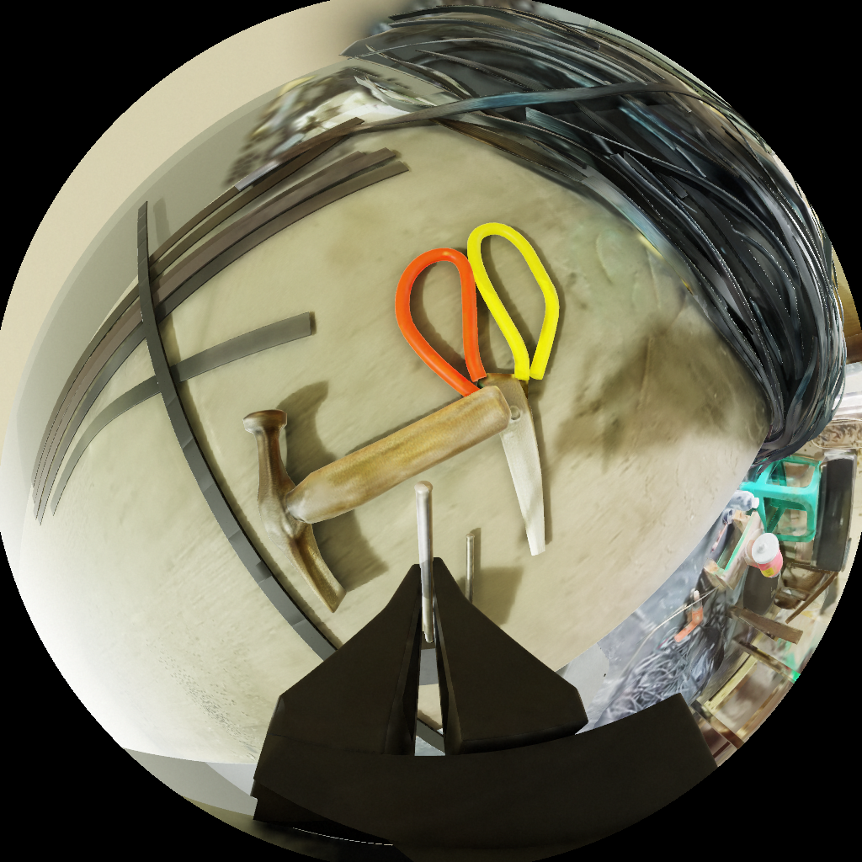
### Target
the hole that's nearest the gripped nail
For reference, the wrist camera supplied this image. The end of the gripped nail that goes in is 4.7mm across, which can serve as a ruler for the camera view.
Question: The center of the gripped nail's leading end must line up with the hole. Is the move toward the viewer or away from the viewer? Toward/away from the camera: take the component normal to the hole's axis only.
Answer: away
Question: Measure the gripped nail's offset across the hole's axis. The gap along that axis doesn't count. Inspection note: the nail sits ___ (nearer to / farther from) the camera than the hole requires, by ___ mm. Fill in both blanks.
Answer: Nearer to, 10 mm
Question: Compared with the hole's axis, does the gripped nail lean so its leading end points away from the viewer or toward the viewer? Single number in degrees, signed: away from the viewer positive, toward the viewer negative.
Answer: +15
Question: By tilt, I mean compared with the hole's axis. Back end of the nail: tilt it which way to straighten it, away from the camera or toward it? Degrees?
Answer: Away from the camera, 15°
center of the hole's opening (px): [430, 639]
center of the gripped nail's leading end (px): [429, 639]
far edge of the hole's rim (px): [430, 635]
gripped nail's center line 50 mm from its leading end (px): [427, 582]
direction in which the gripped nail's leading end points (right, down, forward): [0.02, 0.91, 0.42]
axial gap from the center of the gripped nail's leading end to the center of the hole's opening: 11 mm
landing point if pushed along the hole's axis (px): [430, 652]
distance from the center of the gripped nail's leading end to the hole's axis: 10 mm
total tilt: 15°
